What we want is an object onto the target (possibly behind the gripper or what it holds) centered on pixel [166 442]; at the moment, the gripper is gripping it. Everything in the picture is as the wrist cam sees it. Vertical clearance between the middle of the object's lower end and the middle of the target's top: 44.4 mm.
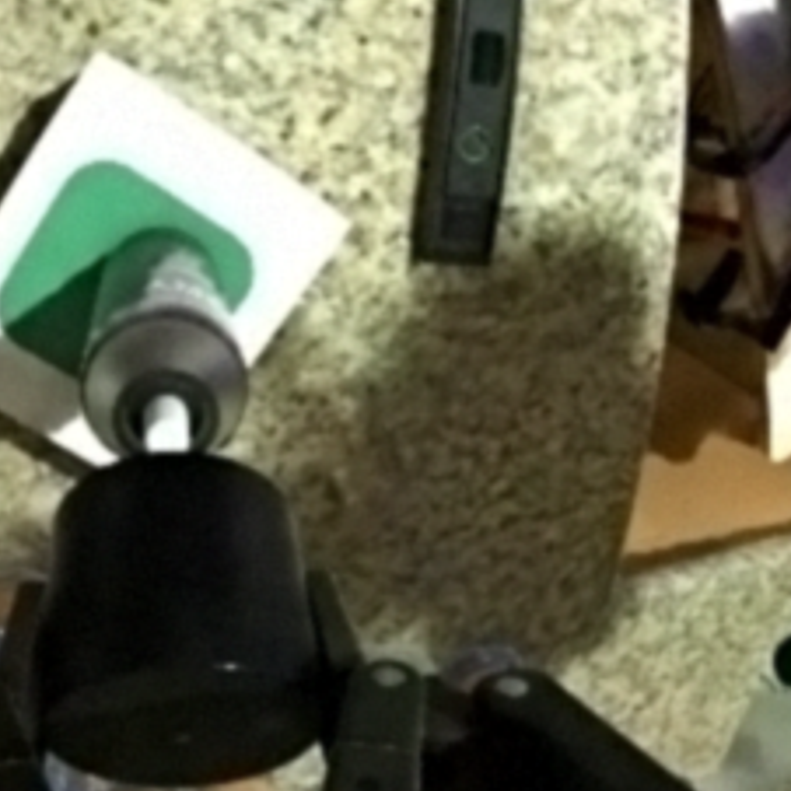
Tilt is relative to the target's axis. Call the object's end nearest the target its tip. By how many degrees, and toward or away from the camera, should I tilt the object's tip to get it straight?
17 degrees, away from the camera.
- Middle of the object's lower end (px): (173, 536)
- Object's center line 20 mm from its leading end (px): (176, 614)
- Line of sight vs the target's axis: 27 deg
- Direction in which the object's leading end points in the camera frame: [-0.09, -0.63, 0.77]
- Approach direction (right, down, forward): [-0.12, -0.37, 0.92]
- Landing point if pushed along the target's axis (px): (168, 442)
